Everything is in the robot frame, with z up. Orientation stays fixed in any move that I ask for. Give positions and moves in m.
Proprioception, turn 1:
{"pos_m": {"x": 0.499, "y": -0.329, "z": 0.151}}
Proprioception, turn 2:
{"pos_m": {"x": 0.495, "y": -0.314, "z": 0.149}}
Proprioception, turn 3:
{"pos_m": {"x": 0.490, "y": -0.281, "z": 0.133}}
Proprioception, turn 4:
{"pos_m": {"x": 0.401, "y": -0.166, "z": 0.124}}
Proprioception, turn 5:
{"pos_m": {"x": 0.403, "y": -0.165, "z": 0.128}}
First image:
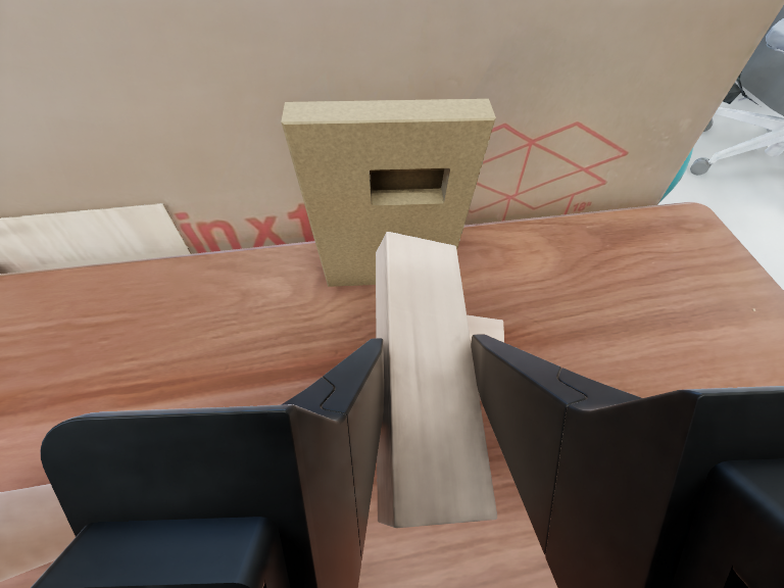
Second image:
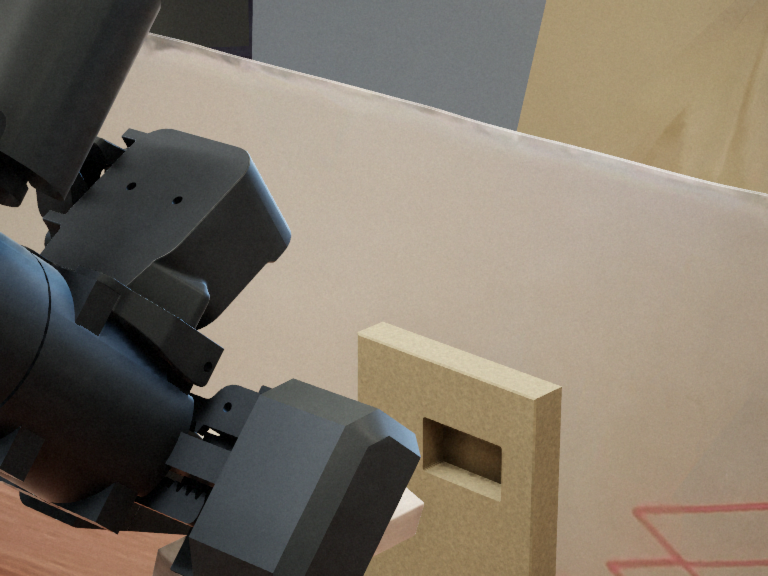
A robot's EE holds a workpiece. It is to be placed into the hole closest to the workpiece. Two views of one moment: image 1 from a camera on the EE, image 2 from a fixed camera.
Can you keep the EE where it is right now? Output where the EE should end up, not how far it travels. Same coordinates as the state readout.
{"x": 0.403, "y": -0.165, "z": 0.128}
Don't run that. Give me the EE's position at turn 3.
{"x": 0.490, "y": -0.281, "z": 0.133}
